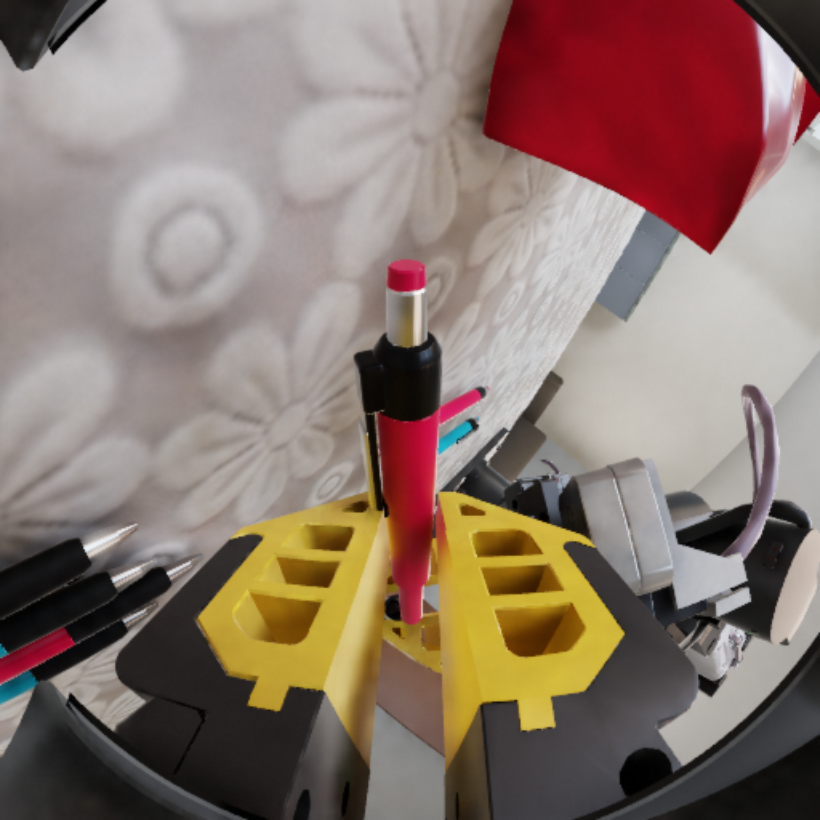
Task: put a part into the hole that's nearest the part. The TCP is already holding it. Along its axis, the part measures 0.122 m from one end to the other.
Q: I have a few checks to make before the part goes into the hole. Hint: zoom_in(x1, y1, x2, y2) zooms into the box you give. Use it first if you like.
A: zoom_in(310, 540, 480, 710)
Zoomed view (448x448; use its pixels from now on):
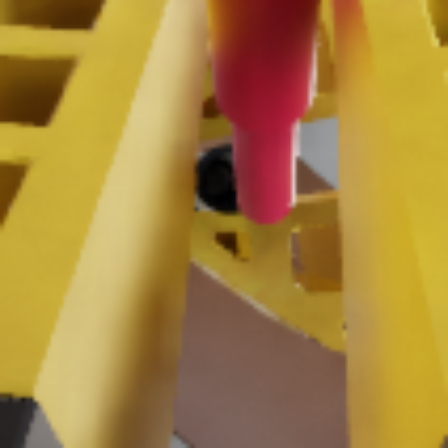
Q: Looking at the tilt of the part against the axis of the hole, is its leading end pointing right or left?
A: right
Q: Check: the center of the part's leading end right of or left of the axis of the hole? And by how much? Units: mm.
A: right, 3.6 mm
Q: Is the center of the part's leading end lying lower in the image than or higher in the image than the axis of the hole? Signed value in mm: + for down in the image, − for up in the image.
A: 2.9
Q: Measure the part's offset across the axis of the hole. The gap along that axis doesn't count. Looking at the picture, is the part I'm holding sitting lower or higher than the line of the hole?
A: lower
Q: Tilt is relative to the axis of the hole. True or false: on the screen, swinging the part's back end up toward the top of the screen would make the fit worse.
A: True
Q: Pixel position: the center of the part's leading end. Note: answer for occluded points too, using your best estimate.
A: [265, 199]
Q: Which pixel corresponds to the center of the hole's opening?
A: [230, 178]
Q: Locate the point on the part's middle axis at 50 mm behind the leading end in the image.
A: [262, 22]
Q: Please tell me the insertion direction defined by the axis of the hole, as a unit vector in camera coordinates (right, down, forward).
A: [-0.19, 0.47, 0.86]
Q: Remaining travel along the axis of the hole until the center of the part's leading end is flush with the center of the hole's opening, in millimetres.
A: Hard to tell from nearly end-on: about 0 to 13 mm. A side view would settle it.
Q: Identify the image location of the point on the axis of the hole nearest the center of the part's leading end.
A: [239, 178]
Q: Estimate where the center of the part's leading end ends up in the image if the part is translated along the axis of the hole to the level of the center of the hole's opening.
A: [256, 198]
